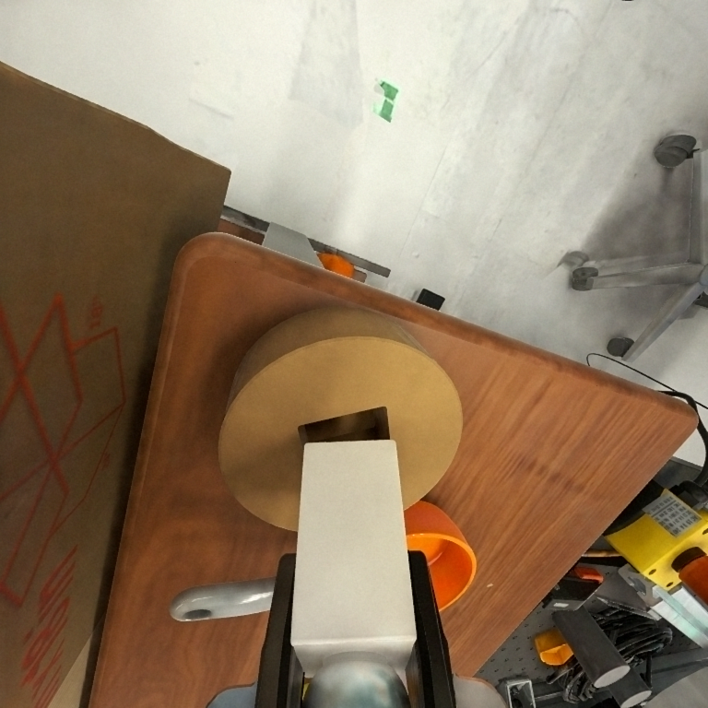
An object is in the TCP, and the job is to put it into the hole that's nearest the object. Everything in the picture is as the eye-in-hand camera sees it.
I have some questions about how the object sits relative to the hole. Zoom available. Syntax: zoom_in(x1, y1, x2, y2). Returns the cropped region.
zoom_in(80, 280, 500, 700)
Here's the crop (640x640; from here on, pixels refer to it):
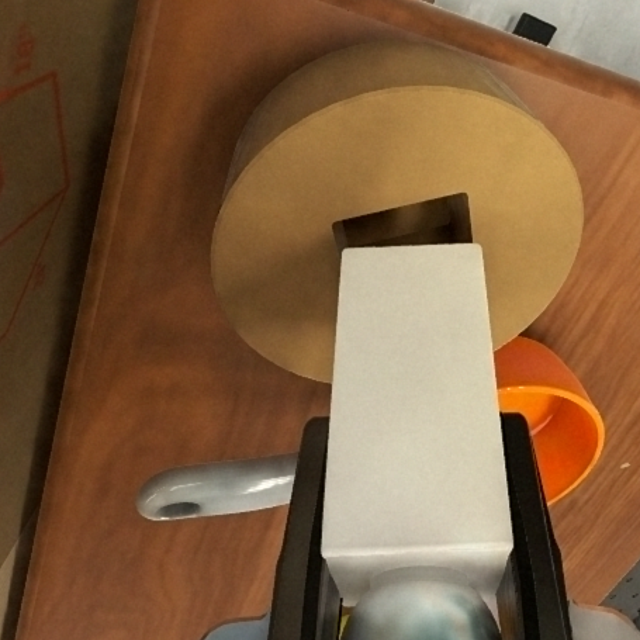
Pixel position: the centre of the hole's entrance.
(409, 259)
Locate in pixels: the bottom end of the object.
(414, 288)
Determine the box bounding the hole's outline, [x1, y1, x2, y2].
[330, 191, 478, 322]
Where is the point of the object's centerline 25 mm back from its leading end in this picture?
(415, 385)
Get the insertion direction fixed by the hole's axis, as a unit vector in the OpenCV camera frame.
[-0.19, -0.43, 0.88]
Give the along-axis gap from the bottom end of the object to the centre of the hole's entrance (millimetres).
6
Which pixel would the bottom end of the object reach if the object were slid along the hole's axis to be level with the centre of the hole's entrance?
(409, 271)
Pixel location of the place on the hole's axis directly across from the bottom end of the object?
(414, 276)
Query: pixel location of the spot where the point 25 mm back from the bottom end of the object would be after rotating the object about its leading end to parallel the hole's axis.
(435, 373)
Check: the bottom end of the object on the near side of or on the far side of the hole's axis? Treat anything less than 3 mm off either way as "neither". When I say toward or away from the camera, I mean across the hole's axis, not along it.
Far side
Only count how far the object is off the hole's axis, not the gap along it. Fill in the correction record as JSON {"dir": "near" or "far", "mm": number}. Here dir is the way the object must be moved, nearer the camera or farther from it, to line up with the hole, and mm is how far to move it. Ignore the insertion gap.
{"dir": "near", "mm": 4}
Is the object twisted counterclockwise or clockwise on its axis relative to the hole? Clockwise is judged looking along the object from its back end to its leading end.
Clockwise
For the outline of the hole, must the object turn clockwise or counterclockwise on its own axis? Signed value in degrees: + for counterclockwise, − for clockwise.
4.9
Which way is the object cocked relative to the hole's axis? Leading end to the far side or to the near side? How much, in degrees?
6.7° to the near side
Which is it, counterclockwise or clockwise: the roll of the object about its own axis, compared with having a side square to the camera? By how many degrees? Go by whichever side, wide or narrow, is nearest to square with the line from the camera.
1.4° counterclockwise
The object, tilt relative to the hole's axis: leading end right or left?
Right
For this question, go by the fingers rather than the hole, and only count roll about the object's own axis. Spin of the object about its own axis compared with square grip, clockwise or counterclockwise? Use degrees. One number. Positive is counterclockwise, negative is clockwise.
1.8
